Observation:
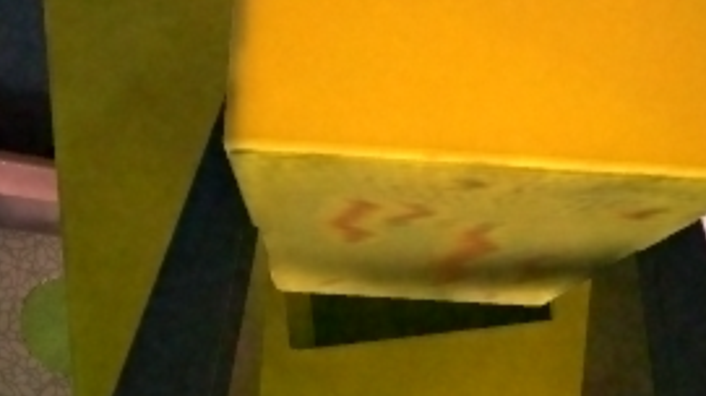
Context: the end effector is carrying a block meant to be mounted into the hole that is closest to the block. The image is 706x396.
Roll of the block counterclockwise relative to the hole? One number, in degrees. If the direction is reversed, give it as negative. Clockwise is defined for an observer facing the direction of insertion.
-10

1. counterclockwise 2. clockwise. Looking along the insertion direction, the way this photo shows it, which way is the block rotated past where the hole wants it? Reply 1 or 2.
2
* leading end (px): (412, 241)

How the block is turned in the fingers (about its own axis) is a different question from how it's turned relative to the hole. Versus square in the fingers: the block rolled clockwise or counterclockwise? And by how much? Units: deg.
1° counterclockwise
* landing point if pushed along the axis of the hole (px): (421, 256)
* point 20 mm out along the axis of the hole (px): (399, 248)

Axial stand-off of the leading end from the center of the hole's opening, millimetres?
Can't tell exactly from nearly end-on: roughly 1 to 18 mm. A look from the side would settle it.
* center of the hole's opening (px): (415, 273)
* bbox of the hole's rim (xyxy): [277, 195, 557, 351]

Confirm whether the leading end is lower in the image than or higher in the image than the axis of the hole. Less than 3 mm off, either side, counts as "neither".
neither

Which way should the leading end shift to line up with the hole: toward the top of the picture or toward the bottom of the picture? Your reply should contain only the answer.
down

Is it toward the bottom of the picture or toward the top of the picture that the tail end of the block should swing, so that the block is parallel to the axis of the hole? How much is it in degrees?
1° up

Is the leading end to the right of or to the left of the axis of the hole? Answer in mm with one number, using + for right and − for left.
+0.5
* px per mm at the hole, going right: 9.9
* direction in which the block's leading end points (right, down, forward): [-0.05, 0.15, 0.99]

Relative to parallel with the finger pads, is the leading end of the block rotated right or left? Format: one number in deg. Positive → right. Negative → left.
0

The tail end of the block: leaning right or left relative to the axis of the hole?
right

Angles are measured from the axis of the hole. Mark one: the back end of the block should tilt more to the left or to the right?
left
